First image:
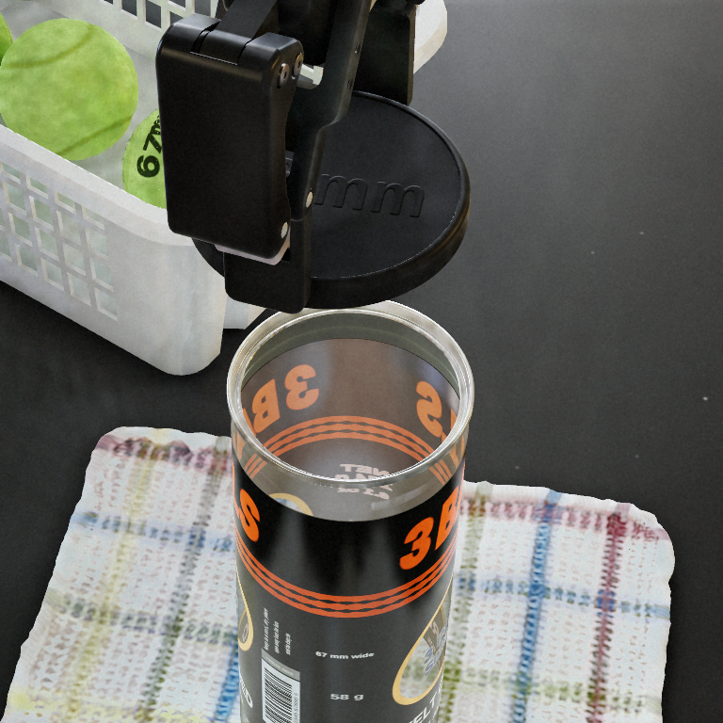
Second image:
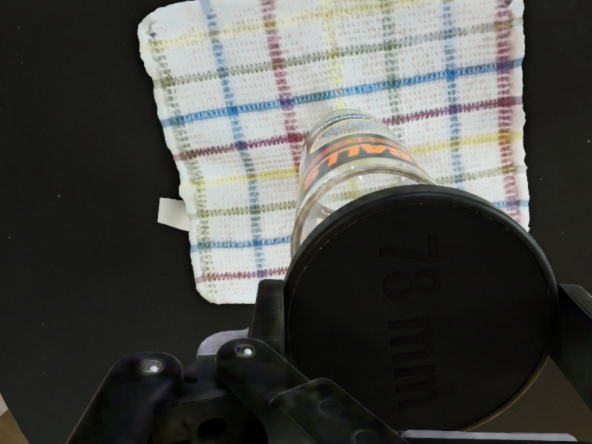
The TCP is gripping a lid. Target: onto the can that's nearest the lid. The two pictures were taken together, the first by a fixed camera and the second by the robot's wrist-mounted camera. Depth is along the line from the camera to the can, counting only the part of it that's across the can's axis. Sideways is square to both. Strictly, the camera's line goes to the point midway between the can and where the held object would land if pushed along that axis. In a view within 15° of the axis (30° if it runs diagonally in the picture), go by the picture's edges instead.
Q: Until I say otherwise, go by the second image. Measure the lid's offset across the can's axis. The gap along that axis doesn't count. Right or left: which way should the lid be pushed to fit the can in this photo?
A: It should be pushed to the left.
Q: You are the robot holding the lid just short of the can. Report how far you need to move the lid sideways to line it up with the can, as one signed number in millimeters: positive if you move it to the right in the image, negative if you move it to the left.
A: -4.3 mm
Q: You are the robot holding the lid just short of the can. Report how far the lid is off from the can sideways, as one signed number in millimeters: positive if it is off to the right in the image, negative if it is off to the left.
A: +4.3 mm
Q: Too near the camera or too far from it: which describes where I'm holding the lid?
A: Too near the camera.
